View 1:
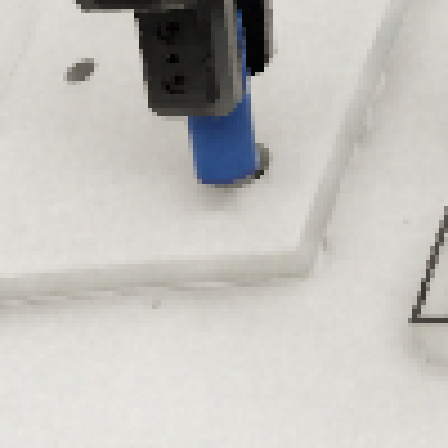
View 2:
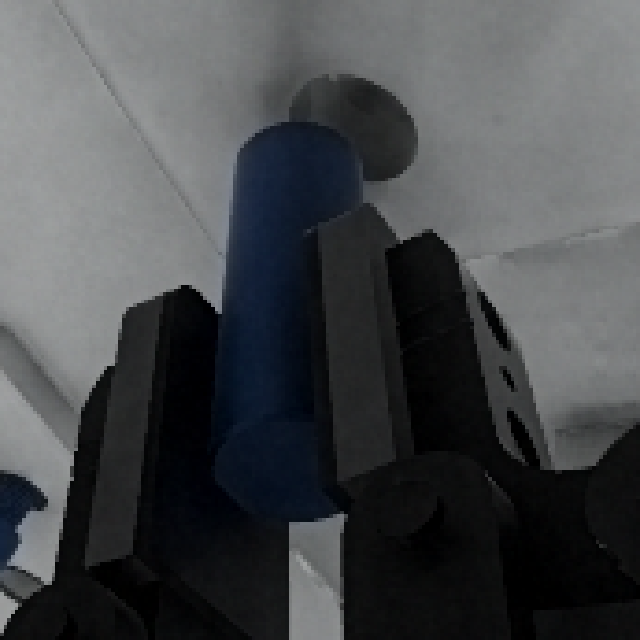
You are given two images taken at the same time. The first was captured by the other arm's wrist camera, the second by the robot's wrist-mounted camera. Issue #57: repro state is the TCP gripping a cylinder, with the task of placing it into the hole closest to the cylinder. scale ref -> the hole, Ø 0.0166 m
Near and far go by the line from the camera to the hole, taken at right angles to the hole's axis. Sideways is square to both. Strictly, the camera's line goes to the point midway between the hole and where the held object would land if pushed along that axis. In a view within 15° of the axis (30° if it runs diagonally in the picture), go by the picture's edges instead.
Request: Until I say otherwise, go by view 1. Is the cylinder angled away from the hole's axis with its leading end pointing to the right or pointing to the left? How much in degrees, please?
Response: Left, 16°
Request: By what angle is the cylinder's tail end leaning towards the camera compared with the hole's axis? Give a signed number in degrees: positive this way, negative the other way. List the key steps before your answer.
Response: Leading end at x=227, y=171
10 mm back along its center line: x=223, y=141
If it were straight, that would be at x=214, y=150
The difference has a component of 5.6 px further from the camera
At about 2.49 px/mm, that's 5.6 / 2.49 = 2.2 mm
Its tail end leans asin(2.2 / 10) = 13° that way, so its leading end points nearer to the camera
Final answer: -13
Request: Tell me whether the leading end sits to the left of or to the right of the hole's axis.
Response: Left
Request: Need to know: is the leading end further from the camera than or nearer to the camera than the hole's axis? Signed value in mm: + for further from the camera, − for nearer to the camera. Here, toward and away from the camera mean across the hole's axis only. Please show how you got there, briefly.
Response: View 1: leading end at x=227, y=171, hole at x=238, y=165
View 2: leading end at x=298, y=172, hole at x=352, y=130
Let g be the gap along the axis, d the offset away from view 1's camera, and s the offset to the right in view 1
s ≈ -3.1 mm
In view 1 it looks 0.1 mm out along the axis: 0.69 g + 0.72 d = 0.1
In view 2 it looks 7.9 mm out along the axis: 0.67 g - 0.74 d + 0.03 s = 7.9
Solving: g = 5.9 mm, d = -5.5 mm
Final answer: -5.5
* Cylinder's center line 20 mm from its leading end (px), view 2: x=297, y=273
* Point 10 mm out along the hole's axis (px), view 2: x=325, y=178
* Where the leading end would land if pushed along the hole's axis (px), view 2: x=314, y=144
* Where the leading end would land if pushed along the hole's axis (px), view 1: x=234, y=183
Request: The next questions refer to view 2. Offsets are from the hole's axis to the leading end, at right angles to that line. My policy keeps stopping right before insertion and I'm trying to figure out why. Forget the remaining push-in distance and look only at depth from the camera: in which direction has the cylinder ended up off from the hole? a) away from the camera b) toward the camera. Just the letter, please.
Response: a
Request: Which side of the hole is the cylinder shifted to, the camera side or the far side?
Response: The far side, 5.4 mm.
